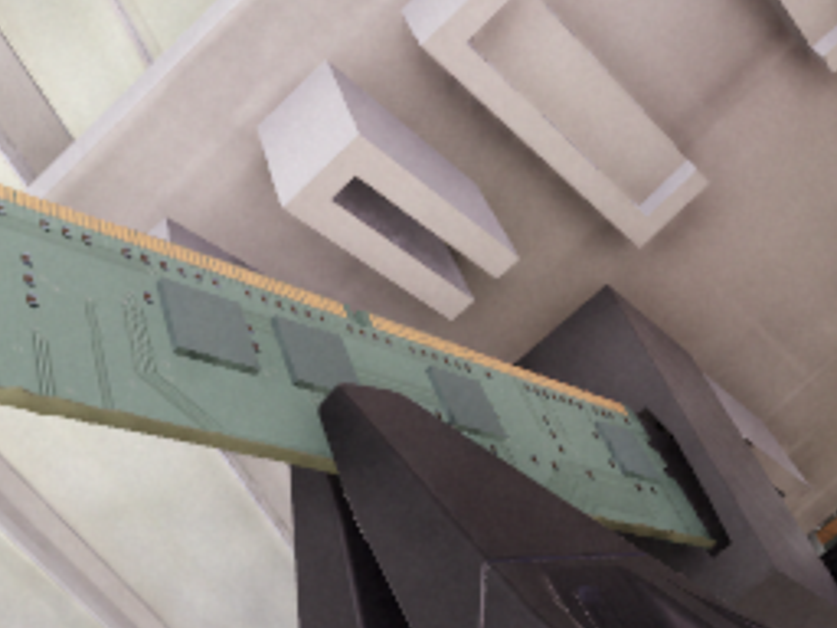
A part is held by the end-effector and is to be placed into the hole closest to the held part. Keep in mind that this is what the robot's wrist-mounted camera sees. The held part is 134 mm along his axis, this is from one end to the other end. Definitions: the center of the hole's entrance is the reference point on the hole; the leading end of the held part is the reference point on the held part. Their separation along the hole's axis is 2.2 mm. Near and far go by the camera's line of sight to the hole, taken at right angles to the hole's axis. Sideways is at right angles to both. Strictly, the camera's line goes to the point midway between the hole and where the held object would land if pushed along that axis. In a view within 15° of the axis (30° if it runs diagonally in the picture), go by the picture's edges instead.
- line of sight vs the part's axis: 37 degrees
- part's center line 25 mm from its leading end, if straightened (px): (584, 417)
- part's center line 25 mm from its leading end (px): (574, 446)
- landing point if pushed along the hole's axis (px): (676, 478)
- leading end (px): (669, 474)
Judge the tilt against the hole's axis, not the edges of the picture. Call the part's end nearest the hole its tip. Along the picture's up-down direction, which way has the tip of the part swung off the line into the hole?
Upward
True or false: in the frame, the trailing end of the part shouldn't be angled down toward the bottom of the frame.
True
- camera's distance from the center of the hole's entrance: 18.1 cm
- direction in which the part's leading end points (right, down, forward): [0.57, 0.29, 0.77]
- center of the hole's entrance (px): (677, 477)
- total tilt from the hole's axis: 11 degrees
